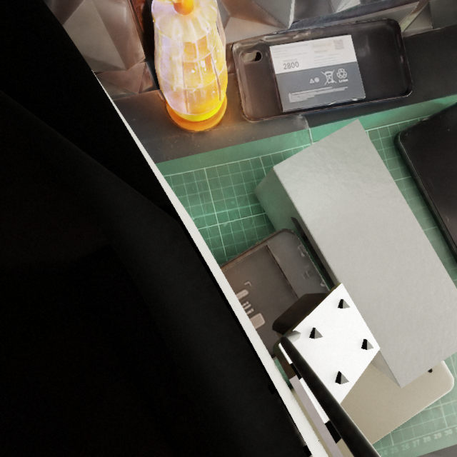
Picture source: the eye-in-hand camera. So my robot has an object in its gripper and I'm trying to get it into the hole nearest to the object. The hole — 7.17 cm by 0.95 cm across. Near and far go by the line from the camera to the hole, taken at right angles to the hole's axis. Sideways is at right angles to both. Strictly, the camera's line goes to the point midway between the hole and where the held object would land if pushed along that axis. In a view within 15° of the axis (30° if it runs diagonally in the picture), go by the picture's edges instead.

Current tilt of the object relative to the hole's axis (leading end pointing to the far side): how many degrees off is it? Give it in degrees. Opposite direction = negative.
0

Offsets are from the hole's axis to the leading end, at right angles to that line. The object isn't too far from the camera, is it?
Yes, it is.

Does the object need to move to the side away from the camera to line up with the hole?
No

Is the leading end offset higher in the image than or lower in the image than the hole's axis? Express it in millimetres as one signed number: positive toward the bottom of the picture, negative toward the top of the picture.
0.4

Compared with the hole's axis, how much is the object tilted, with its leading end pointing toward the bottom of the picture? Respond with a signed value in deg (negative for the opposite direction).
-1

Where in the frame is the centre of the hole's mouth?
(321, 265)

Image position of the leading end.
(317, 268)

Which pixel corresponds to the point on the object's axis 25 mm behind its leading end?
(285, 288)

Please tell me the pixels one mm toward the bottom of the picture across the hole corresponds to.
1.7

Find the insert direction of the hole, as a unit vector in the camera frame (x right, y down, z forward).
[0.86, -0.50, 0.07]

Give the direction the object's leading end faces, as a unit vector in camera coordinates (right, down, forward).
[0.86, -0.51, 0.08]

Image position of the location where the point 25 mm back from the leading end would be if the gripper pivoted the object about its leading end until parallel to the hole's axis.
(284, 288)

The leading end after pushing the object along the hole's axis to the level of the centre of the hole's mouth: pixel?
(319, 267)
